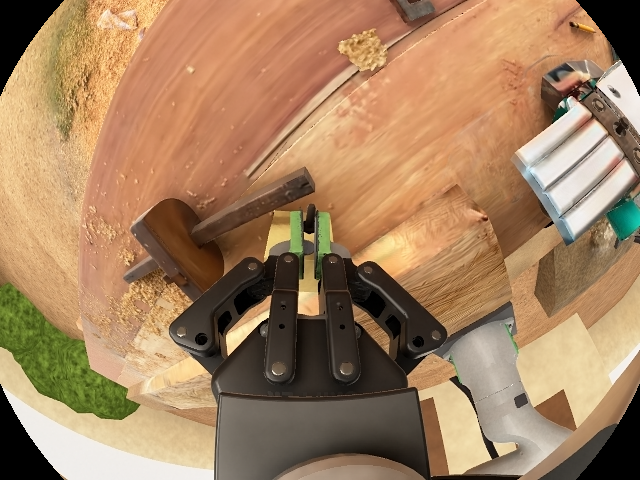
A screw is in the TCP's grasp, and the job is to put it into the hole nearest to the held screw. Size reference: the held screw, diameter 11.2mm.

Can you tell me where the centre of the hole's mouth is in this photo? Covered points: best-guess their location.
[303, 247]
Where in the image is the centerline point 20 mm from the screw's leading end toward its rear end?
[311, 208]
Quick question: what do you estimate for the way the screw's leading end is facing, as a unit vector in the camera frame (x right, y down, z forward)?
[-0.11, 0.66, 0.75]
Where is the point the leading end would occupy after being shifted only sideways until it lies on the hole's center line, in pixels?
[305, 226]
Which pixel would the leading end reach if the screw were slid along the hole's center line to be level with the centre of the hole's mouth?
[306, 251]
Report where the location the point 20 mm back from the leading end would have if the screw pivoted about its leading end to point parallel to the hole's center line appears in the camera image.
[311, 205]
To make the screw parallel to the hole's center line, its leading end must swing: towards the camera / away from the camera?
towards
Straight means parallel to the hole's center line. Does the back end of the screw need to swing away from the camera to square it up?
Yes
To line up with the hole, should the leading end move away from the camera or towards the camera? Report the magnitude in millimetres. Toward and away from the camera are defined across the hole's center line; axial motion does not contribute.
away, 4.3 mm
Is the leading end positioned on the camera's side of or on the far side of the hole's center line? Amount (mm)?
camera's side, 4.3 mm
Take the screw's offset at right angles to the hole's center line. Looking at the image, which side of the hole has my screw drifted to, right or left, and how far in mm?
Right, 2.7 mm
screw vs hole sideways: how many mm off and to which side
2.7 mm, right
